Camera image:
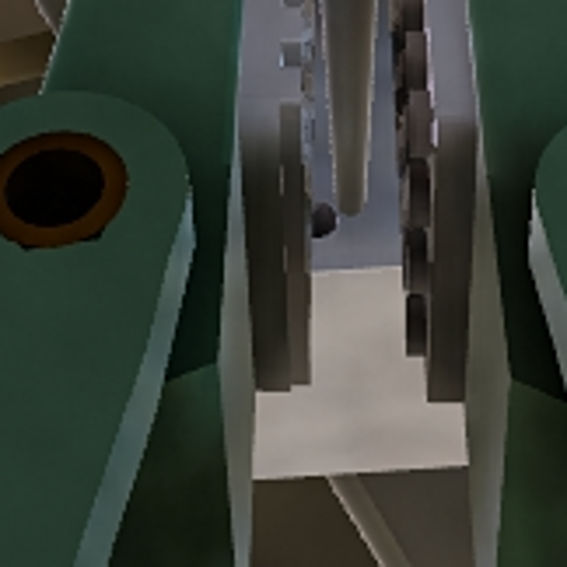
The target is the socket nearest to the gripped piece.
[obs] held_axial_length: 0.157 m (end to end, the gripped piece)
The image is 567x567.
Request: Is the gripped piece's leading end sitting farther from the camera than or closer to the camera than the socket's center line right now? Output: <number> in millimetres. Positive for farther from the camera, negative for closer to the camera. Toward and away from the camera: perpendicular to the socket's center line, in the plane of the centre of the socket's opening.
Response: -2.2
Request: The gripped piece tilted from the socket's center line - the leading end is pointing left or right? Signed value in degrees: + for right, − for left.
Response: 1
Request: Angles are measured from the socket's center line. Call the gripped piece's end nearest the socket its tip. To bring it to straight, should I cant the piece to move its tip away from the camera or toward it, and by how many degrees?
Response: Tip toward the camera, 10°
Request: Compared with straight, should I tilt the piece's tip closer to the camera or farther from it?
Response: Closer to the camera.
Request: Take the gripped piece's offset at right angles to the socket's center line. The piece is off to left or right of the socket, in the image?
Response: Right
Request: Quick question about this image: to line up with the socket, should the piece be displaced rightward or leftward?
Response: It should be displaced leftward.
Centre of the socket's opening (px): [315, 219]
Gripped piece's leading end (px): [350, 205]
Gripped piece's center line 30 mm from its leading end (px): [349, 69]
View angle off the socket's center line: 40°
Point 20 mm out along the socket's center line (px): [316, 111]
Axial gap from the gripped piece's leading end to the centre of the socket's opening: 5.6 mm
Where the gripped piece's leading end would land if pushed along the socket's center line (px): [349, 234]
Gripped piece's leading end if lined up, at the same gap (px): [315, 190]
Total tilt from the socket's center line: 11°
